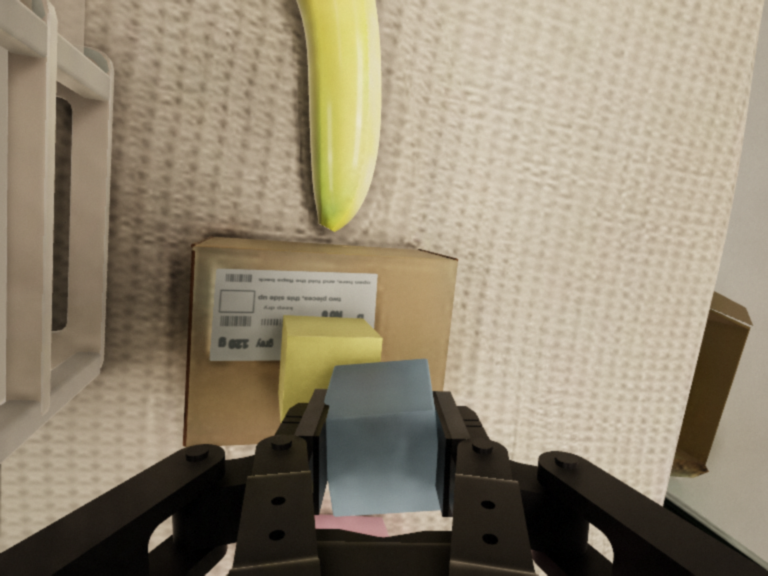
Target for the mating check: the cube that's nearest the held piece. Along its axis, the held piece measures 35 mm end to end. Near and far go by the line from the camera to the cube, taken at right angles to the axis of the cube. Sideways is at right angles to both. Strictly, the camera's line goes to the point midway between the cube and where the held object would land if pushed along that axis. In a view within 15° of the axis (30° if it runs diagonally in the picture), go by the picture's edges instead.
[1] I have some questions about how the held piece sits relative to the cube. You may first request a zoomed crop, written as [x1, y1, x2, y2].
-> [210, 180, 550, 520]
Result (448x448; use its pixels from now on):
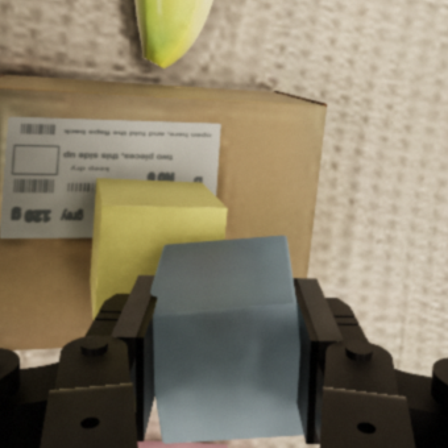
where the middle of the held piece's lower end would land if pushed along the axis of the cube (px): (225, 285)
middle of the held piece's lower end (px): (230, 294)
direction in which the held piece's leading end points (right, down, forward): [0.03, -0.28, 0.96]
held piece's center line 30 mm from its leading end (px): (227, 362)
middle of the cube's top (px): (161, 267)

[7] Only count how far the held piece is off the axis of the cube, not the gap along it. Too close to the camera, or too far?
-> Too far.

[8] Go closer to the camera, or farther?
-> Closer.

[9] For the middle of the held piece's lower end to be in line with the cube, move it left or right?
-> left
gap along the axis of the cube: 6 mm

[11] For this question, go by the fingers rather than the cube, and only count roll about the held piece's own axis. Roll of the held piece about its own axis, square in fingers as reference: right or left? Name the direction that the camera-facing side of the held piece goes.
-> left
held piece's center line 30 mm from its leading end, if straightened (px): (261, 346)

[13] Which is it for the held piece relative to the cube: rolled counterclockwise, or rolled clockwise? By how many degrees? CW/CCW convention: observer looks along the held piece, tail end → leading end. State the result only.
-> counterclockwise, 12°
